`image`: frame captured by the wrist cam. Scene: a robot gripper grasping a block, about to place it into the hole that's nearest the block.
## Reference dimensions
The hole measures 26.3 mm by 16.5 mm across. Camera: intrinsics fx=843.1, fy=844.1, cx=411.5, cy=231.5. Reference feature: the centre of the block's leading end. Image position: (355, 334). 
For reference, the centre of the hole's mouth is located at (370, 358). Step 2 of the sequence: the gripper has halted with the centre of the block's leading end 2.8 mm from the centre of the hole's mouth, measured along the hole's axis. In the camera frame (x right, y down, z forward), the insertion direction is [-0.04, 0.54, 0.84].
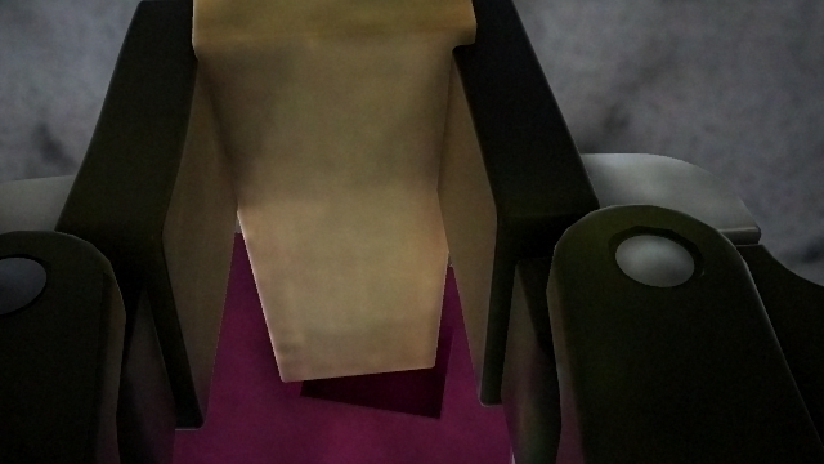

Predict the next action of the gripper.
Twist the block 16° clockwise, as seen from its rear end. Move the block 2.3 mm right and 3.1 mm toward the camera. Then slide it straight in.

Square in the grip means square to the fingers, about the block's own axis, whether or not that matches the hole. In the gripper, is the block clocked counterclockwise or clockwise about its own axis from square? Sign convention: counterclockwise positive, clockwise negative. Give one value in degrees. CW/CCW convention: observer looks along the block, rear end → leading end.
2

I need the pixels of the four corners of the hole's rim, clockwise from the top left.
(303, 302), (455, 326), (442, 419), (279, 392)

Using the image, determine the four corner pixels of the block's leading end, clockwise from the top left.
(278, 301), (423, 288), (435, 368), (281, 384)

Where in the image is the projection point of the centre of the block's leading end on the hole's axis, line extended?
(369, 351)

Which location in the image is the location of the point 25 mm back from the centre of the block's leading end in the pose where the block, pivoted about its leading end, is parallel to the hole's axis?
(352, 256)

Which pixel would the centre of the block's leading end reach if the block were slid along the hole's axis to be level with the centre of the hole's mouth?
(355, 341)
